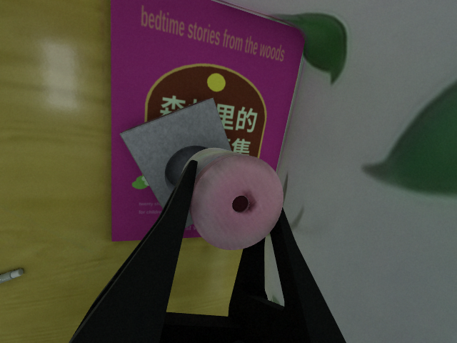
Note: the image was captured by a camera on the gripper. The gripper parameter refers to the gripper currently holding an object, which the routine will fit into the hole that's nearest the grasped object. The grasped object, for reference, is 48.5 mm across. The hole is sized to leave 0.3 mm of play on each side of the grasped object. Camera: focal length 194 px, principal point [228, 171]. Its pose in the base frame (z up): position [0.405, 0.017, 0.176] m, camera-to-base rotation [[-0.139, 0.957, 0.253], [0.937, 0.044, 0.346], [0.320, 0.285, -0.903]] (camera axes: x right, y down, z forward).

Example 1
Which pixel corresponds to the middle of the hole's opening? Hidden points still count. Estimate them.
[195, 174]

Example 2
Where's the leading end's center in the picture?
[213, 180]

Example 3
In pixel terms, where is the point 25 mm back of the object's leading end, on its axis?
[223, 188]

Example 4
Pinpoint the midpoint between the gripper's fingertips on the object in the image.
[232, 177]

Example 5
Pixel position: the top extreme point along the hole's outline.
[193, 145]

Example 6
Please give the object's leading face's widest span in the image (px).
66 px

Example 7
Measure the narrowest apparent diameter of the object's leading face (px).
62 px

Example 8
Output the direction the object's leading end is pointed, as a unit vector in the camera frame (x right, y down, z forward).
[-0.30, -0.16, 0.94]

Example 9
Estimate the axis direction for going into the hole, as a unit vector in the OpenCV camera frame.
[-0.32, -0.29, 0.90]

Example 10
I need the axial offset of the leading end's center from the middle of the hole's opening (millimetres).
25 mm

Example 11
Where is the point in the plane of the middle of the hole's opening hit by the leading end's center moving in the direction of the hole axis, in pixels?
[206, 170]

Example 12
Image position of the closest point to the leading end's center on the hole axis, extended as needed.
[201, 184]

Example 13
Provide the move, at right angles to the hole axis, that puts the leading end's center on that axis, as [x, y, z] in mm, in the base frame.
[3.6, -9.3, 0.0]

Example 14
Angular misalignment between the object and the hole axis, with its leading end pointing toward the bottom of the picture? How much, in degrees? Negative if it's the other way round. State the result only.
7

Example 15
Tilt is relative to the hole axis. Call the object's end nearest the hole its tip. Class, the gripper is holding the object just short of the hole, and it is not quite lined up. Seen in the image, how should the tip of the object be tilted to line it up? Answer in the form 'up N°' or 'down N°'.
up 7°

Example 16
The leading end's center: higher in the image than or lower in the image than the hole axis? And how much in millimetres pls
Higher, 2 mm

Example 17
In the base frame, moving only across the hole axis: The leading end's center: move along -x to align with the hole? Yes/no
No

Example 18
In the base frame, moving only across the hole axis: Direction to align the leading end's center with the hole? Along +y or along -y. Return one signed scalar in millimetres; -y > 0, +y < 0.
9

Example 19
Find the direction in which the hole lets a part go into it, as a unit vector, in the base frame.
[0.00, 0.00, -1.00]

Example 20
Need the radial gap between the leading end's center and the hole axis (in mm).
10 mm
